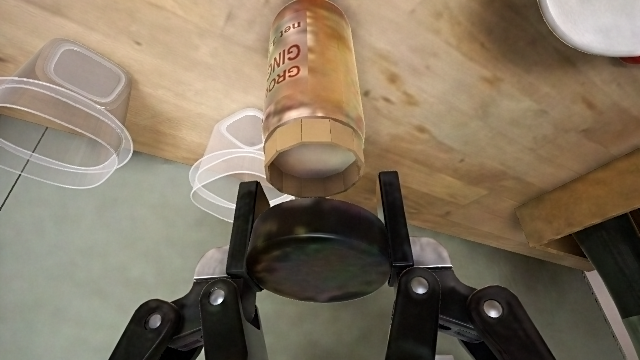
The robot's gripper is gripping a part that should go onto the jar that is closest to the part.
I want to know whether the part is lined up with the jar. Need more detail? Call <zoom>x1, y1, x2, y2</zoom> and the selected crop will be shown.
<zoom>230, 60, 450, 280</zoom>
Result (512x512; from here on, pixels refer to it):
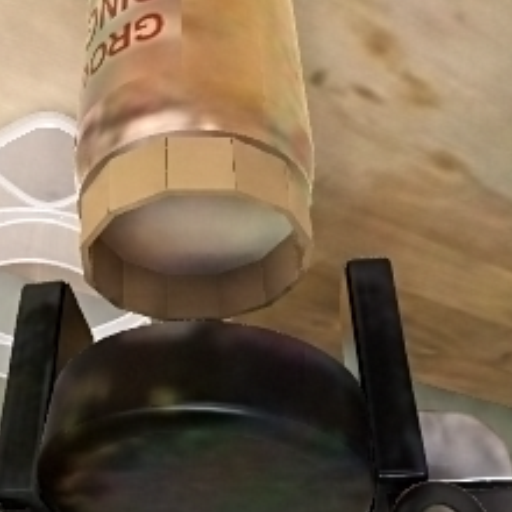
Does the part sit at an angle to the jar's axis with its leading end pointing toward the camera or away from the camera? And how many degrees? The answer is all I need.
7 degrees away
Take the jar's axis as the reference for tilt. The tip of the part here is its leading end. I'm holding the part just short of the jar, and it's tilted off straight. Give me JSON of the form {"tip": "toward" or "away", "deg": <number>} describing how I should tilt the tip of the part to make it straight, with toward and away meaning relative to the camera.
{"tip": "toward", "deg": 7}
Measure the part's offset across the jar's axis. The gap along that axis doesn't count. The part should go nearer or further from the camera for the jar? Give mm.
Further, 3.8 mm.
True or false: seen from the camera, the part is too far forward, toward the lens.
True
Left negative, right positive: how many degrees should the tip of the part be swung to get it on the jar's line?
-5°
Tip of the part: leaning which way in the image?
Right
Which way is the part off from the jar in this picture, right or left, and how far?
Right, 0.7 mm
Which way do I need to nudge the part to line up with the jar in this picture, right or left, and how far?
Left, 0.7 mm
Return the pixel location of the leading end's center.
(209, 412)
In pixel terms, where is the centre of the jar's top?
(197, 262)
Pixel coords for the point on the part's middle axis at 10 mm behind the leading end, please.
(207, 471)
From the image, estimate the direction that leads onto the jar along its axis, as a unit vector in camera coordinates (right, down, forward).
[-0.05, -0.83, 0.55]
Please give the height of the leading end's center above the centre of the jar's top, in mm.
31.0
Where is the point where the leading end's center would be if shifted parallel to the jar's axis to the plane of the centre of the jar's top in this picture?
(201, 250)
